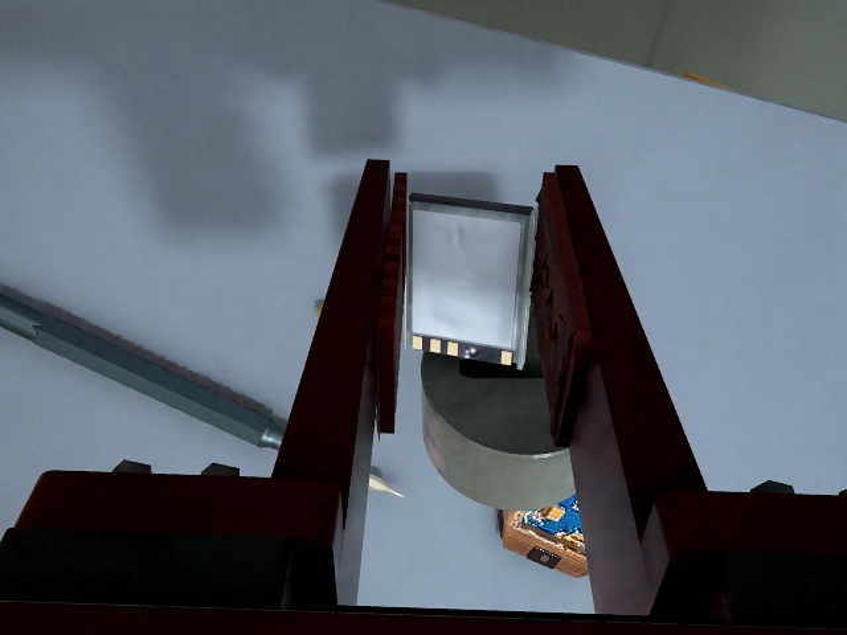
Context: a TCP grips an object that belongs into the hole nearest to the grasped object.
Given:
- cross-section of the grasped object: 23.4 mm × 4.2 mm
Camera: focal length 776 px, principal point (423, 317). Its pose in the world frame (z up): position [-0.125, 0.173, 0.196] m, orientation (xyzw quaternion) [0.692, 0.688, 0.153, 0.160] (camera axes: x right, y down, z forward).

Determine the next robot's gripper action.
Swing the object's back end 22 degrees closer to the camera, pivoting on its leading end. Twist it 17 degrees counterclockwise, as seen from its back end. Move the object 0.0115 m right and 0.0032 m farther from the camera. Then push it straight in.

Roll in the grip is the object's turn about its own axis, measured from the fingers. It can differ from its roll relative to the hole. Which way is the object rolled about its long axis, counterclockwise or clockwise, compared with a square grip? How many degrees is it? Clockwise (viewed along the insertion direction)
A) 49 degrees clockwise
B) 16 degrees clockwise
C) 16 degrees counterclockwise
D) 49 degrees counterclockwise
B

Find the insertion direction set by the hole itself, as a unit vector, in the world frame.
[0.91, 0.00, -0.42]

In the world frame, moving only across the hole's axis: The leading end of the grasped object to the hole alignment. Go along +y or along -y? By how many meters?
+y, 0.0118 m

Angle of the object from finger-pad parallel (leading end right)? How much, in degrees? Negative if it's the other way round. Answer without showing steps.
1

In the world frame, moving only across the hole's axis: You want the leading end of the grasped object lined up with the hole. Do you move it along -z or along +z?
-z

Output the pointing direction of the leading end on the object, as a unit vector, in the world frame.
[1.00, -0.02, -0.05]
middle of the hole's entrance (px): (521, 367)
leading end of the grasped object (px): (462, 356)
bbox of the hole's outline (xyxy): [458, 356, 584, 378]
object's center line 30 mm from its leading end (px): (469, 207)
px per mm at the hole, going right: 5.1
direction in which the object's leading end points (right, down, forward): [-0.01, 0.88, 0.48]
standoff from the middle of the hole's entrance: 0.0059 m
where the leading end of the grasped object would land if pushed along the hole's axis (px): (461, 374)
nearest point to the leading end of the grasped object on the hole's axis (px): (524, 349)
